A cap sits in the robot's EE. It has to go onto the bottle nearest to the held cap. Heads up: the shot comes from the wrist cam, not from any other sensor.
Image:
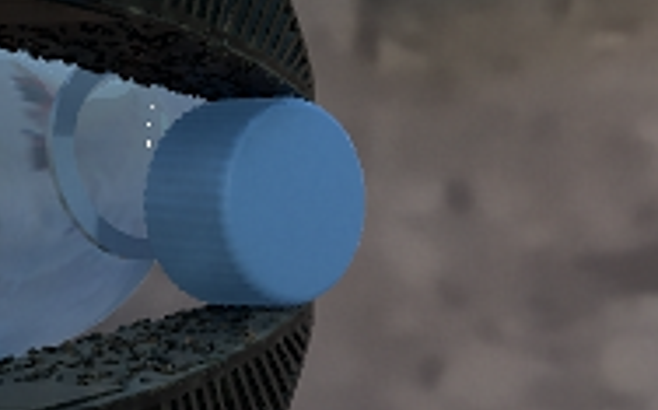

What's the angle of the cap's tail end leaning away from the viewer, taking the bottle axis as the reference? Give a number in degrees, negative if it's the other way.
-5

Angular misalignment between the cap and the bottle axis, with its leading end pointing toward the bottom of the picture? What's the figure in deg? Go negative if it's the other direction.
-5

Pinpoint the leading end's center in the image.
(226, 202)

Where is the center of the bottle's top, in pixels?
(196, 147)

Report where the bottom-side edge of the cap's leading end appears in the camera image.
(235, 303)

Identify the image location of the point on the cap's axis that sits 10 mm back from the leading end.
(280, 201)

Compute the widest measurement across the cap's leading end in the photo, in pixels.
204

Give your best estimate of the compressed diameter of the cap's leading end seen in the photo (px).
154

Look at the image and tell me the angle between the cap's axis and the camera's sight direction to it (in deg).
46

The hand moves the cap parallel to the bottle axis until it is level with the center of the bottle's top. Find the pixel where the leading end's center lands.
(199, 205)
